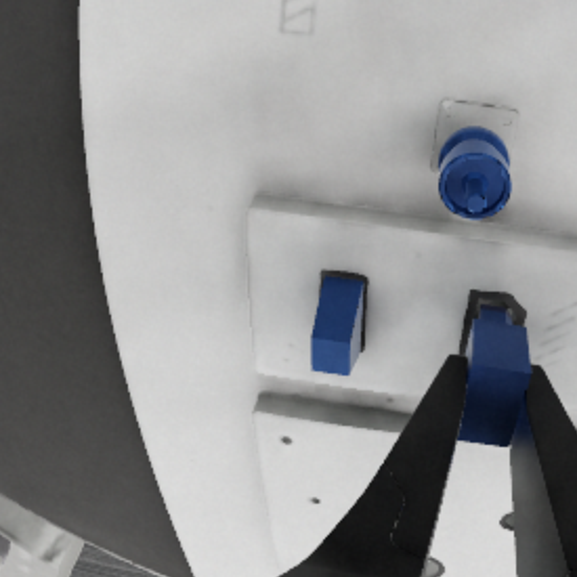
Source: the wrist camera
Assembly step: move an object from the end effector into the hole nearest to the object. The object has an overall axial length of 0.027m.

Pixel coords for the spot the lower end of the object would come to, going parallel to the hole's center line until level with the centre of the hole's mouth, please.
(489, 326)
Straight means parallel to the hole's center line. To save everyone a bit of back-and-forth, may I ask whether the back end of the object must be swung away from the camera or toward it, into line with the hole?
Away
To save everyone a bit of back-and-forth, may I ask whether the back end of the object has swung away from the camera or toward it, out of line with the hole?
Toward
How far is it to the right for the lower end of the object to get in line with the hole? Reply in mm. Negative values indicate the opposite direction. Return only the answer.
+0.6
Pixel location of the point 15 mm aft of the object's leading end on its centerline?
(490, 373)
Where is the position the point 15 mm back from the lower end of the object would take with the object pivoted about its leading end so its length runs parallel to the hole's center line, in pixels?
(492, 375)
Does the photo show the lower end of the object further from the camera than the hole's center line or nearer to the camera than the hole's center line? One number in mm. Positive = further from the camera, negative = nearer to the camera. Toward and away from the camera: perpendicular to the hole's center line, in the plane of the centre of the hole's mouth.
-1.5
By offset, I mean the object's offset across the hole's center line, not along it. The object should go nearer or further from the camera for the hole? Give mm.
Further, 1.5 mm.
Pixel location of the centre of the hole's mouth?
(492, 331)
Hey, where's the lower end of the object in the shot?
(490, 335)
